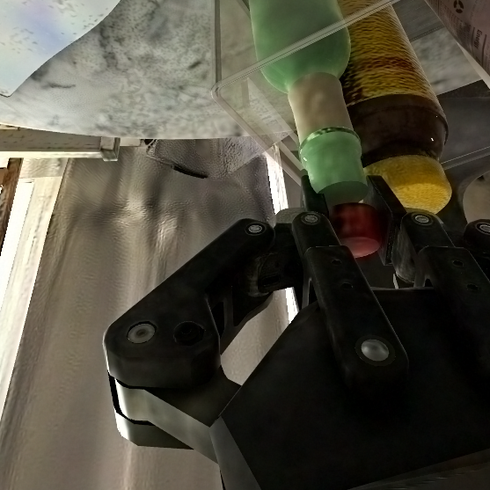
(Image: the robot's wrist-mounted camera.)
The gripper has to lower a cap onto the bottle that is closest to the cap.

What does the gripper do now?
Tilt the cap's rear end 5° to the right, pivoting on its leading end. Move the cap 7.0 mm toward the viewer. Then push it straight on.
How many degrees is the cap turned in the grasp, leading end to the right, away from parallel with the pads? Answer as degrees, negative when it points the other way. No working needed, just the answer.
-1
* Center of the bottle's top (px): (341, 196)
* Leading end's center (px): (346, 216)
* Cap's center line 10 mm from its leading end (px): (350, 240)
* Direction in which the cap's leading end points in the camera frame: [-0.03, -0.82, 0.58]
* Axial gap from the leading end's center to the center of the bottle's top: 5.7 mm
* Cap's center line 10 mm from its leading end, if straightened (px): (352, 239)
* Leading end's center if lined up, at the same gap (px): (344, 208)
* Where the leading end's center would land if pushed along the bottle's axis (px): (343, 203)
